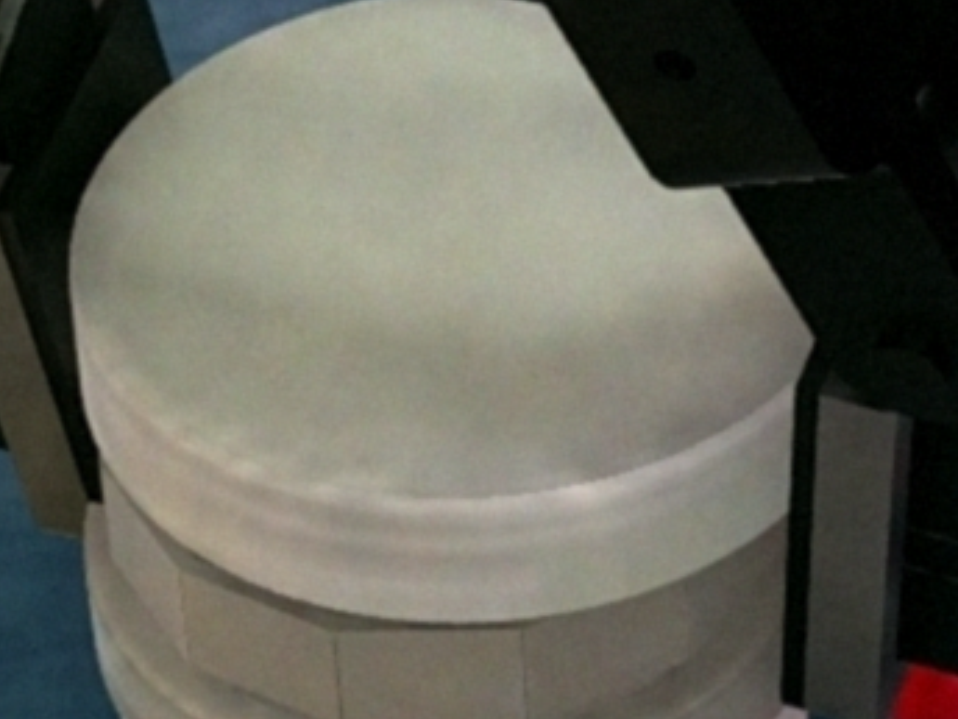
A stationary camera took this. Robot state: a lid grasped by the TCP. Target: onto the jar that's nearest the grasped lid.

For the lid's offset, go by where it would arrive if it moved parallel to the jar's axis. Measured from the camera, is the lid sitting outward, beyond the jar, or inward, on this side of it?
Outward

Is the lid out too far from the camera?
Yes

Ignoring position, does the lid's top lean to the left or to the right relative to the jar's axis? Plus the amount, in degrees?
1 deg right
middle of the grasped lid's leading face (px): [475, 352]
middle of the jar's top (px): [442, 394]
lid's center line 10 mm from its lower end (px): [469, 236]
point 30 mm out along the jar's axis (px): [416, 42]
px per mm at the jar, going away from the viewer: 10.1
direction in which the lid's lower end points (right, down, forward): [0.06, 0.73, 0.68]
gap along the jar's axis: 0.3 cm
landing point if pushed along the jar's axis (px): [477, 386]
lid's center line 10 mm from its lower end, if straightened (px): [467, 237]
